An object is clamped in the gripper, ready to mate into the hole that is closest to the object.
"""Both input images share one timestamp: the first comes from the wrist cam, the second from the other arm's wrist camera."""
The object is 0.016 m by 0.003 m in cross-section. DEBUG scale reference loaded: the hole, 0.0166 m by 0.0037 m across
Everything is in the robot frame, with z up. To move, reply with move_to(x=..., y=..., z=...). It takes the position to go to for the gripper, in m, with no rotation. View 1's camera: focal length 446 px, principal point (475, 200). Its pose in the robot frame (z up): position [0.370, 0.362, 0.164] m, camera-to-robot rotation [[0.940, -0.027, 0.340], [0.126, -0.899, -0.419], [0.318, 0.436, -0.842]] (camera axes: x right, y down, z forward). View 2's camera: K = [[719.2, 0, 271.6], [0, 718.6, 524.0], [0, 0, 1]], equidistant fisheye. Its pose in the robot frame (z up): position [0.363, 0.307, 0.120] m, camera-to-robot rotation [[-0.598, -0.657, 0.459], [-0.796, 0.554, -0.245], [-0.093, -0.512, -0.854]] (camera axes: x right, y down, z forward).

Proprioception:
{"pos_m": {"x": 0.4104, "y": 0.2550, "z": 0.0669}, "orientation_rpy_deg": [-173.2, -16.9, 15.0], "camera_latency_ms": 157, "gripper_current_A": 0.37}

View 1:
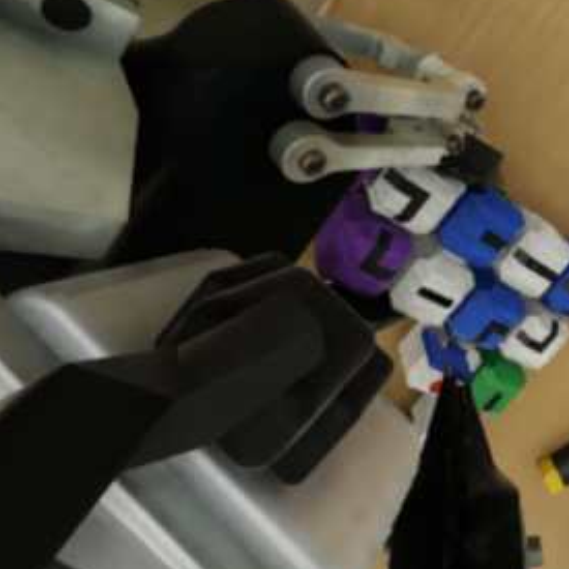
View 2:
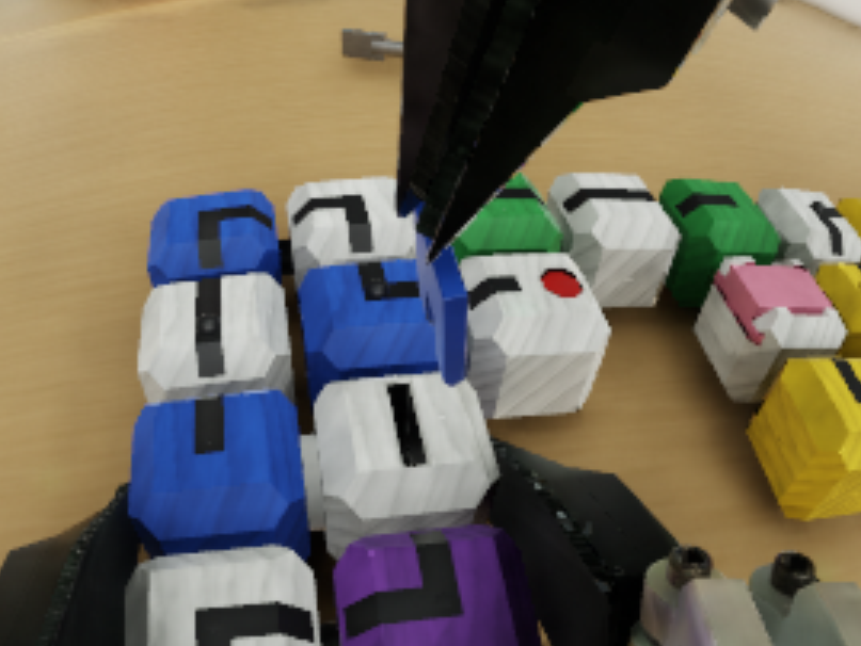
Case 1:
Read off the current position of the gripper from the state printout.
{"x": 0.4104, "y": 0.2550, "z": 0.0669}
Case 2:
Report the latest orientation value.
[-173.2, -16.9, 15.0]
